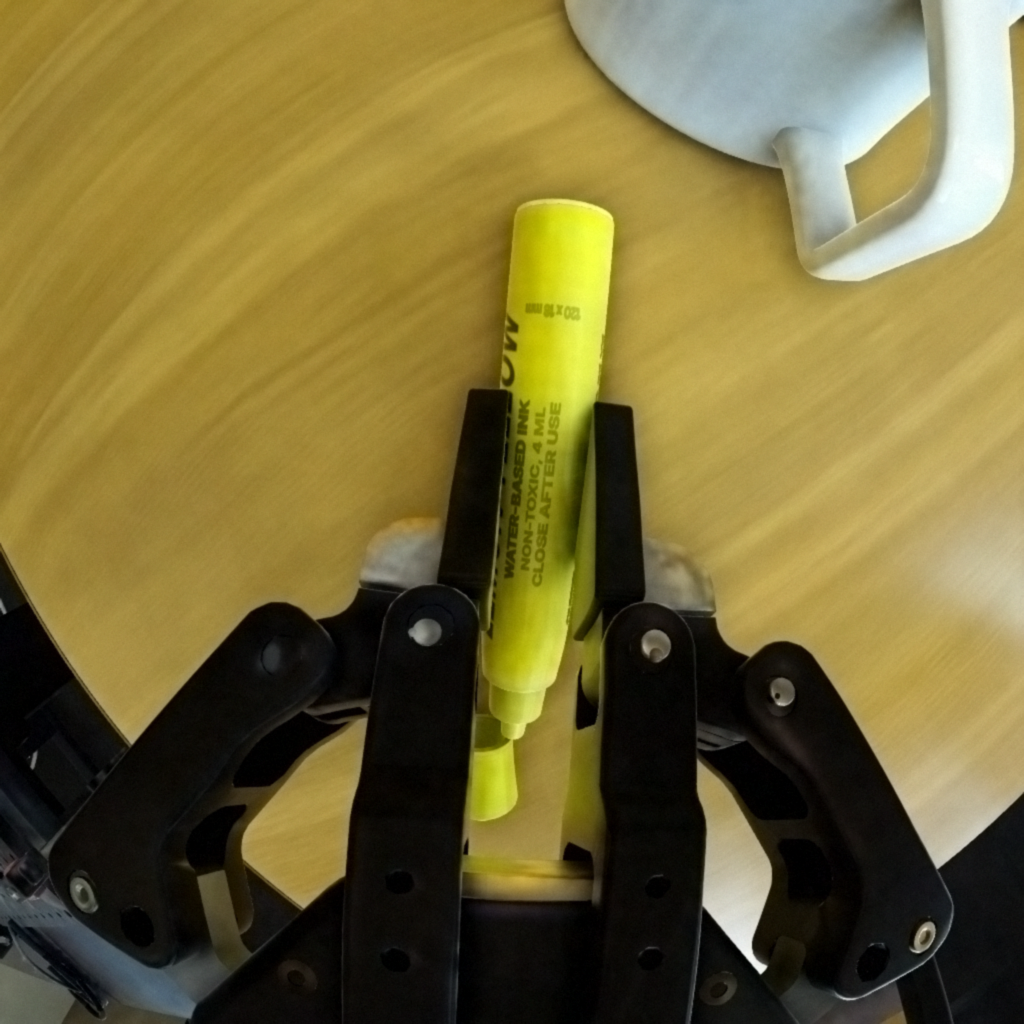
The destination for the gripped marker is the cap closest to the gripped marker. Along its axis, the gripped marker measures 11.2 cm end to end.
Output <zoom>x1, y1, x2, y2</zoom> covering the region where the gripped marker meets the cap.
<zoom>420, 630, 600, 810</zoom>
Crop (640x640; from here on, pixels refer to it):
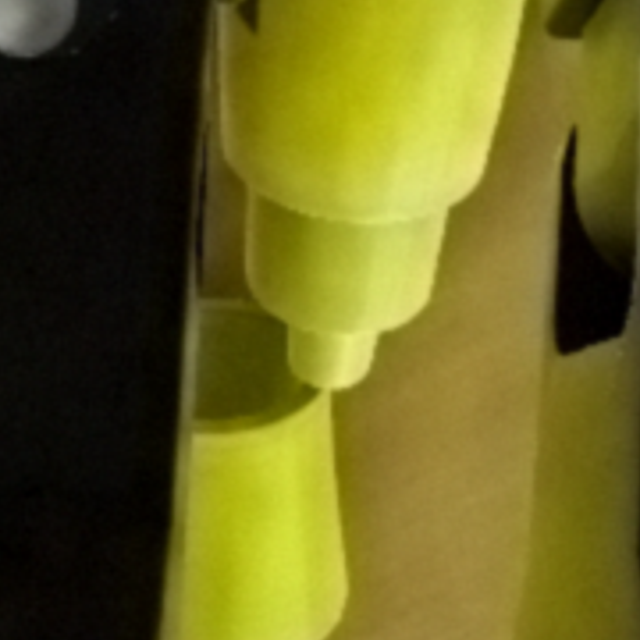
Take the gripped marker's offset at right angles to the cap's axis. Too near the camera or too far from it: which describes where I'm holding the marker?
Too near the camera.
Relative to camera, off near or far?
Near
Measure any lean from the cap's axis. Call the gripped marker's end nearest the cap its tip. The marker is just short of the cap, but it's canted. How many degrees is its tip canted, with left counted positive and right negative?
+4°
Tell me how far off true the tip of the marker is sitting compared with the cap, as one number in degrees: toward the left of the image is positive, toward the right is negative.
4°
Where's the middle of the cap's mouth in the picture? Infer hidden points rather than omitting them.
(214, 361)
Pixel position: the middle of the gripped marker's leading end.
(325, 387)
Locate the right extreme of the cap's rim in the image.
(309, 362)
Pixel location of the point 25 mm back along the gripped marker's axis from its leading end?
(362, 67)
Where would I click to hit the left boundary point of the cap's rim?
(118, 360)
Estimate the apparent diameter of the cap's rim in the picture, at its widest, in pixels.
189 px
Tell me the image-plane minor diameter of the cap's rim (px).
111 px
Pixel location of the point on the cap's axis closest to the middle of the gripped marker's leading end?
(213, 355)
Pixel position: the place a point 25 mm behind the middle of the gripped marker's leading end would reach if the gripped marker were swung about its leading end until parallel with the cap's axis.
(331, 58)
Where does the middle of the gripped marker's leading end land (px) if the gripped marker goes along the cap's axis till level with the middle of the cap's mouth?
(325, 393)
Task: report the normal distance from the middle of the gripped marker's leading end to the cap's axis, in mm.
8 mm
